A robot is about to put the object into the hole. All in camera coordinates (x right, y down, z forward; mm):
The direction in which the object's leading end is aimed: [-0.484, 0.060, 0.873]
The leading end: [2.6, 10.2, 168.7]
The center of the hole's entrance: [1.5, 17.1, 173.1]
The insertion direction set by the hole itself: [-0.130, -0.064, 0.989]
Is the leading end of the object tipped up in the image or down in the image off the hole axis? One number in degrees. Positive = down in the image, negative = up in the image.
7
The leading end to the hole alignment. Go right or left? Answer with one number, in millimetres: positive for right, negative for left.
-0.5
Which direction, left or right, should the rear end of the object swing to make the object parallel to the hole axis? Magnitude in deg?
22° left
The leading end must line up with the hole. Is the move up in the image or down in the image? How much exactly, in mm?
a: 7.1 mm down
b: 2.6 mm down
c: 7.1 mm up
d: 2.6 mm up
a
